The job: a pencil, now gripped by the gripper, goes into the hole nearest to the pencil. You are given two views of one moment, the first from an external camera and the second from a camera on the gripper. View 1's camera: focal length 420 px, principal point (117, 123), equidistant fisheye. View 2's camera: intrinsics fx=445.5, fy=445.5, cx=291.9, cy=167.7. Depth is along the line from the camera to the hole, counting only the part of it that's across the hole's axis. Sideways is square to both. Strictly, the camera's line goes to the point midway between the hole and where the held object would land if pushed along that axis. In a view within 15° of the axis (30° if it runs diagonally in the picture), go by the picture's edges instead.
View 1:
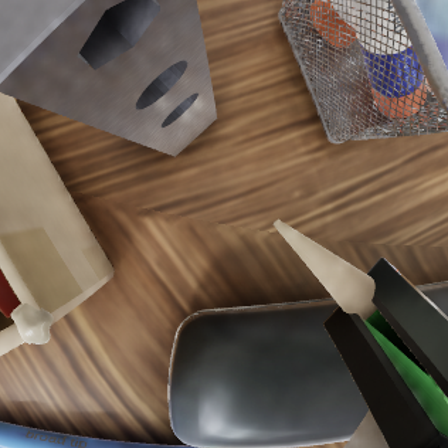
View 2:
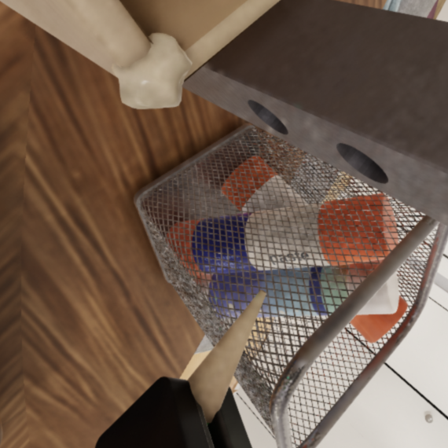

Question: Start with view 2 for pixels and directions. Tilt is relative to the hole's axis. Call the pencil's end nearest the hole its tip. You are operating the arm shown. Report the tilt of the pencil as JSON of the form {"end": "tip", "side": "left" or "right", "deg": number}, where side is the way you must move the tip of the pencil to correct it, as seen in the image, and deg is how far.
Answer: {"end": "tip", "side": "right", "deg": 7}
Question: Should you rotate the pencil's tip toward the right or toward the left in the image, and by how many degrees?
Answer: Toward the right, 7°
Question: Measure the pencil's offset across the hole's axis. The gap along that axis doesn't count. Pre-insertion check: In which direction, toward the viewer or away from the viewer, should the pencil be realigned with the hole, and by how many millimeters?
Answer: Away from the viewer, 2 mm
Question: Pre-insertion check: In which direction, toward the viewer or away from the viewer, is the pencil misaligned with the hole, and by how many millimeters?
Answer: Toward the viewer, 2 mm
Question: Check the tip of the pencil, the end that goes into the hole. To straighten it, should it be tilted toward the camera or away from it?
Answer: Away from it
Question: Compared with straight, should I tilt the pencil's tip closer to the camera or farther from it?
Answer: Farther from the camera.
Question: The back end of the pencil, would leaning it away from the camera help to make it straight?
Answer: No
